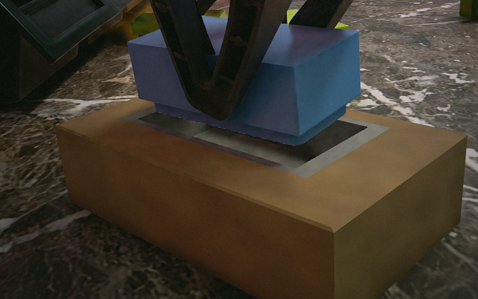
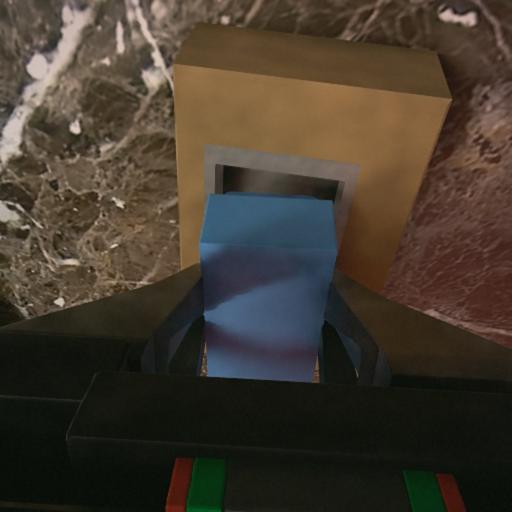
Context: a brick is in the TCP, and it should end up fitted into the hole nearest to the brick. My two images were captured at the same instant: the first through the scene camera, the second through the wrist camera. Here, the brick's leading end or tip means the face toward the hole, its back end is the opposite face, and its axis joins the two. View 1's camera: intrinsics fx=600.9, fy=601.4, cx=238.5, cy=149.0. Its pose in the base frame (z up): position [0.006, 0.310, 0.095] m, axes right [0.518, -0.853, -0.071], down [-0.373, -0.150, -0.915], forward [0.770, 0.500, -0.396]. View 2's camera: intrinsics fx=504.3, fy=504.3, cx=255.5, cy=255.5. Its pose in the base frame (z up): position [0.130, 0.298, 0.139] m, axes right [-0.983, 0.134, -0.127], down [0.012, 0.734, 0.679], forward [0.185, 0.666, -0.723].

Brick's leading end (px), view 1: (246, 111)
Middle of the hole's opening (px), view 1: (246, 122)
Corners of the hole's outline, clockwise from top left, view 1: (136, 118), (211, 90), (368, 127), (295, 168)
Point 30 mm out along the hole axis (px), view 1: (239, 26)
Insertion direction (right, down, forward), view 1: [0.07, 0.92, 0.40]
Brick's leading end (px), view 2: (266, 271)
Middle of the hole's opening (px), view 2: (268, 262)
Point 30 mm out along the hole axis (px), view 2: (256, 340)
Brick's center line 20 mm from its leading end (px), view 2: (263, 323)
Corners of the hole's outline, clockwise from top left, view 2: (215, 163), (345, 181), (308, 336), (211, 322)
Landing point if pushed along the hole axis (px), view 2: (267, 262)
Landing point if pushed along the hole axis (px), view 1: (246, 122)

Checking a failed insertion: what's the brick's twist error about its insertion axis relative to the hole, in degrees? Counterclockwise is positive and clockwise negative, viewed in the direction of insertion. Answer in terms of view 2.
3°

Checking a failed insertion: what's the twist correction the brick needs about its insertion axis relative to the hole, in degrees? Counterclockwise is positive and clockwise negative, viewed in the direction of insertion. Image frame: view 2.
-3°

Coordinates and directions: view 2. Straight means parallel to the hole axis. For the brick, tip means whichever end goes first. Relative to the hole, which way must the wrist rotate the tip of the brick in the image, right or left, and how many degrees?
Right, 4 degrees

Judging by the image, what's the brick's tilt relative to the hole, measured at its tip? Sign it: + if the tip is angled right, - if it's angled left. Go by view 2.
-4°
